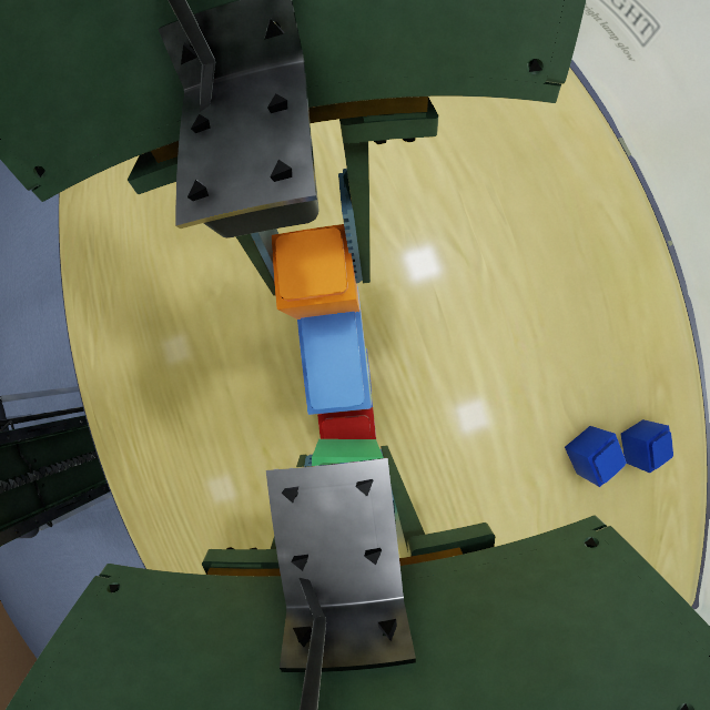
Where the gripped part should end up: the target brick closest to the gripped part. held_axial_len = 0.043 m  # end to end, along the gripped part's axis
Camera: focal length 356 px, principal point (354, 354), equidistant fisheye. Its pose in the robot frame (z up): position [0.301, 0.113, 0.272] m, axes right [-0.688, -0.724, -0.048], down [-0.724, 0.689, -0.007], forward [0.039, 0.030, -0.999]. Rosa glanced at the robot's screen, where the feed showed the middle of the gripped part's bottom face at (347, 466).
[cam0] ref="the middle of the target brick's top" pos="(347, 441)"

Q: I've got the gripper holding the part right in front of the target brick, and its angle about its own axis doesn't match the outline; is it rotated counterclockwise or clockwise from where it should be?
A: It's rotated 6° clockwise from where it should be.
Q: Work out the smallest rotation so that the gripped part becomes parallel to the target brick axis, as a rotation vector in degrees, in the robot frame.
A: [-4, 2, 0]
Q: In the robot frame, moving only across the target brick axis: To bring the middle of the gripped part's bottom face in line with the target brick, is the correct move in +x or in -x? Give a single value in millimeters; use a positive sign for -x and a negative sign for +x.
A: -10
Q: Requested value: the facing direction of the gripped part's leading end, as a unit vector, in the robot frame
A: [0.04, 0.06, -1.00]
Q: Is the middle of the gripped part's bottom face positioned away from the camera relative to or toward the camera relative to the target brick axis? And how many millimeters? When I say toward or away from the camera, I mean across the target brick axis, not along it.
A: 14 mm away
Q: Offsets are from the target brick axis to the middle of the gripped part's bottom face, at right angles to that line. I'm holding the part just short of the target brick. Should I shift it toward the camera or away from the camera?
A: I should shift it toward the camera.
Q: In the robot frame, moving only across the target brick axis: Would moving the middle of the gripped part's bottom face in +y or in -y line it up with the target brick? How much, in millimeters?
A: 10 mm -y
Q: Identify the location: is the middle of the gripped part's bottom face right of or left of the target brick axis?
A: Right
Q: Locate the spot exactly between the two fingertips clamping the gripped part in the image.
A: (346, 471)
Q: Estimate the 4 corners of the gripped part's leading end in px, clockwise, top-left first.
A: (318, 438), (376, 439), (375, 493), (318, 492)
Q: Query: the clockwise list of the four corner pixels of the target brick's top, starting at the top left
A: (320, 419), (369, 415), (373, 462), (326, 465)
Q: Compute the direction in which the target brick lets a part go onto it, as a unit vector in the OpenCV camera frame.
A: [0.05, 0.01, 1.00]
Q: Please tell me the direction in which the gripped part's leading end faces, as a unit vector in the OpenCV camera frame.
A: [-0.02, 0.02, 1.00]
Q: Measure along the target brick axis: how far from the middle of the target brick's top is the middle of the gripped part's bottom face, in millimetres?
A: Hard to tell when looking along the axis: roughly 0 to 14 mm. A side view would help.
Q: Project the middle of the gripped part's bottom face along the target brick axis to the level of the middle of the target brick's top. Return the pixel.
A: (347, 464)
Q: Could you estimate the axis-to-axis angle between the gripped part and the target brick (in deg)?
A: 4
